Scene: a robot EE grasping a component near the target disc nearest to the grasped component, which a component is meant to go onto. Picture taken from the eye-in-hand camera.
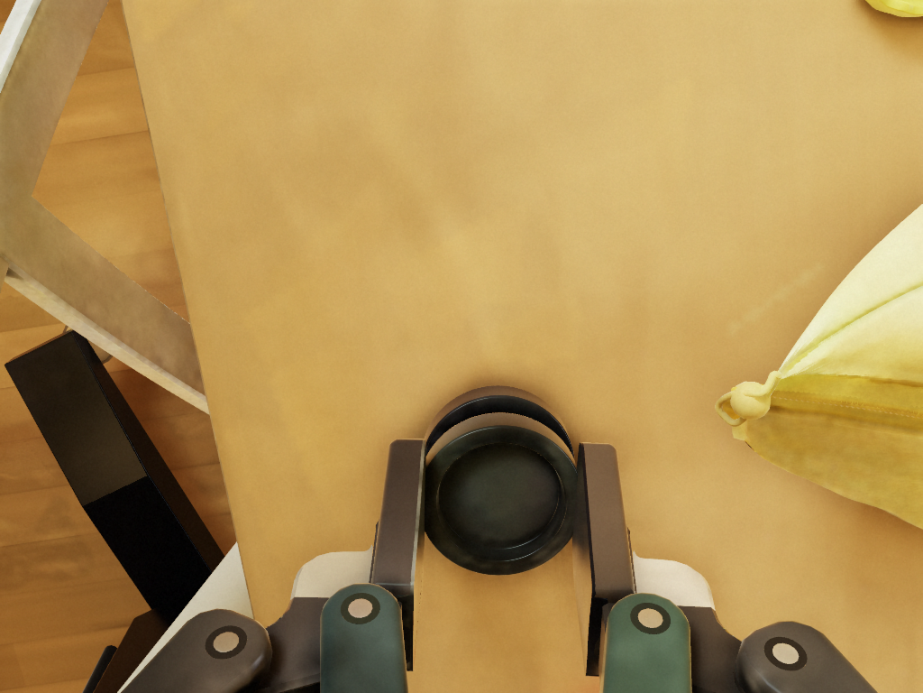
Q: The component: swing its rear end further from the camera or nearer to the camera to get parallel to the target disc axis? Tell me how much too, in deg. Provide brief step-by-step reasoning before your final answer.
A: If it were straight, the component would be seen about 24° from end-on
It's seen about 26° from end-on
Its rear end leans 26 - 24 = 2° further from the camera, so its leading end points nearer to the camera
So: 2° nearer
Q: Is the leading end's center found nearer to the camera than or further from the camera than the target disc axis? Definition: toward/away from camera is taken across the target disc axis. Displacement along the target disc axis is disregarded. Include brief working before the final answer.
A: Leading end at [498, 486], target disc at [498, 469]
Gap along the axis ≈ 6.4 mm
Pushed straight on, it lands at [496, 473]
Its miss has a component of 3.4 px further from the camera
Scale that way ≈ 4.57 px/mm
Offset = 3.4 / 4.57 = 0.7 mm
So: further
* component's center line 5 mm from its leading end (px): [500, 497]
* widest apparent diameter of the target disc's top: 154 px
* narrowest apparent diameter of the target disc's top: 142 px
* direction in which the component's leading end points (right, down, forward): [-0.01, -0.30, 0.95]
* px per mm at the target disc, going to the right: 4.9
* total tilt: 2°
